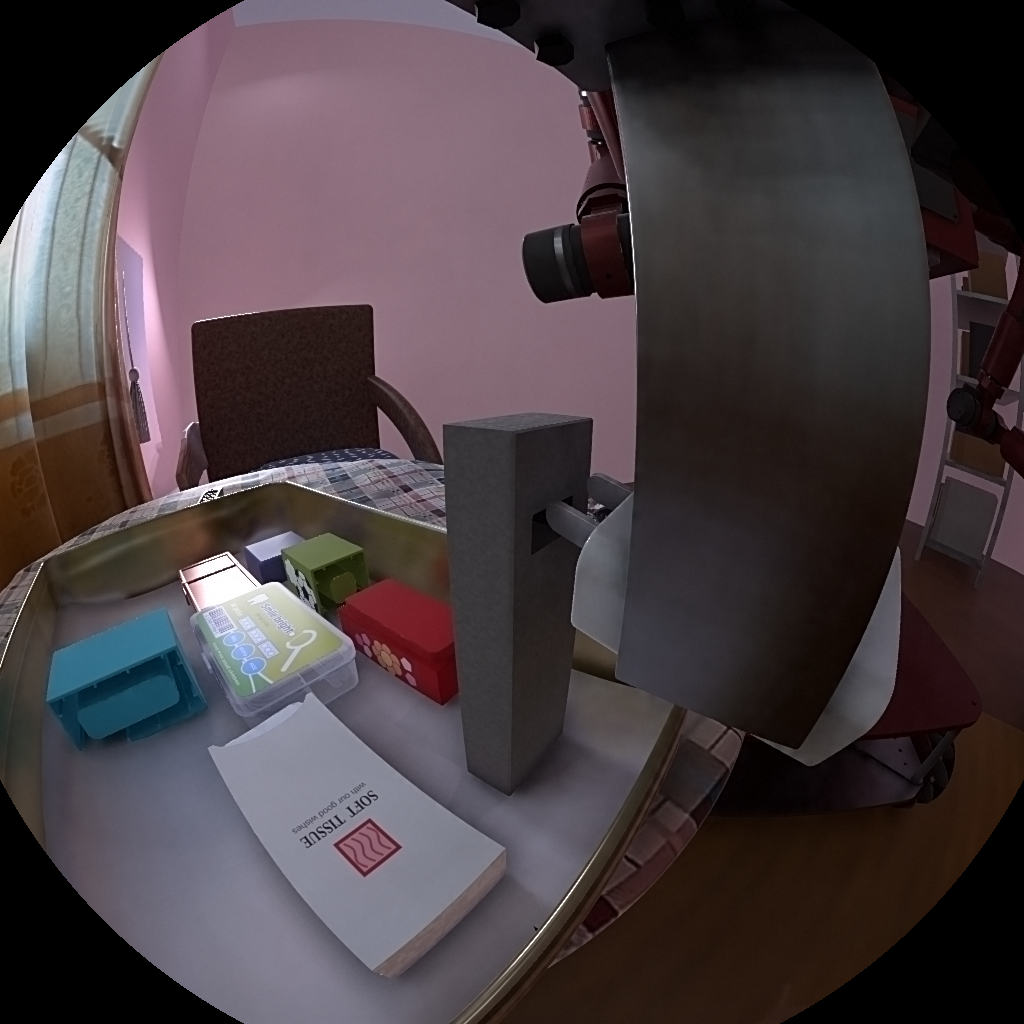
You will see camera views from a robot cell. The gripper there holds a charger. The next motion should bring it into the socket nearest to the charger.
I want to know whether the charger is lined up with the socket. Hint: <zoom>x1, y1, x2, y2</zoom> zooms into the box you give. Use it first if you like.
<zoom>450, 420, 640, 610</zoom>
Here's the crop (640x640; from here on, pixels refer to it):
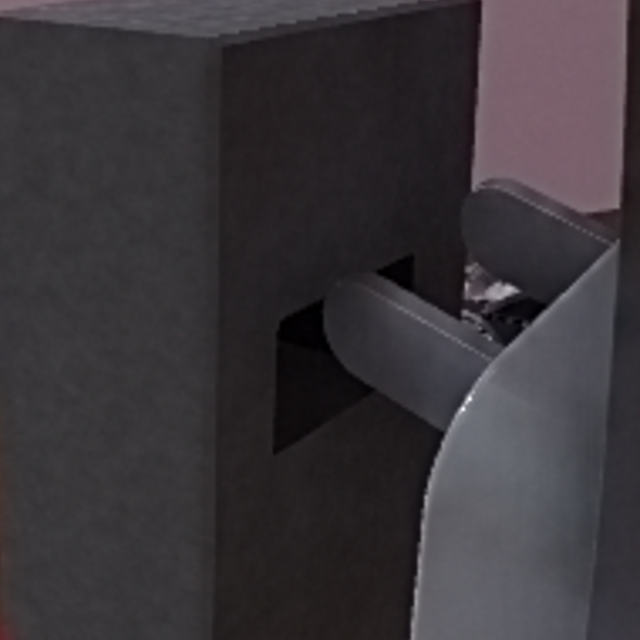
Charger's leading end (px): [398, 255]
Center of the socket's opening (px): [348, 348]
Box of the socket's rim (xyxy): [272, 251, 414, 457]
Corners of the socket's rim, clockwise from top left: [277, 321], [414, 251], [407, 370], [272, 457]
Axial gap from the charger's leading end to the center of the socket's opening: 2.0 mm
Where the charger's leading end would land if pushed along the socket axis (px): [367, 248]
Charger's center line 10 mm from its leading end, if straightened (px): [562, 290]

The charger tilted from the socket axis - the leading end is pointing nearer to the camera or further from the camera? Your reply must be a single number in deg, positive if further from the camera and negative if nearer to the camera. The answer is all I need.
1

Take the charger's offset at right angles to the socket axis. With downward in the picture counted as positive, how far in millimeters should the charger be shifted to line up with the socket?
+5.8 mm

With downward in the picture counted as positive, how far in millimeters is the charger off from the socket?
-5.8 mm

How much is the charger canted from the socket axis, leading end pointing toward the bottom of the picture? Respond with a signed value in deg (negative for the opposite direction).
-12

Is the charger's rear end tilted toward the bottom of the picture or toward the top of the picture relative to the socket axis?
Down

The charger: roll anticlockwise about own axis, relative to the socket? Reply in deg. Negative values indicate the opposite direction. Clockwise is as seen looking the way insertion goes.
16

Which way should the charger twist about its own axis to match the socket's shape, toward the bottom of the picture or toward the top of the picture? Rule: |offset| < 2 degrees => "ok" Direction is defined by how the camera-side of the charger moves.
Up
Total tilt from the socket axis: 12 degrees
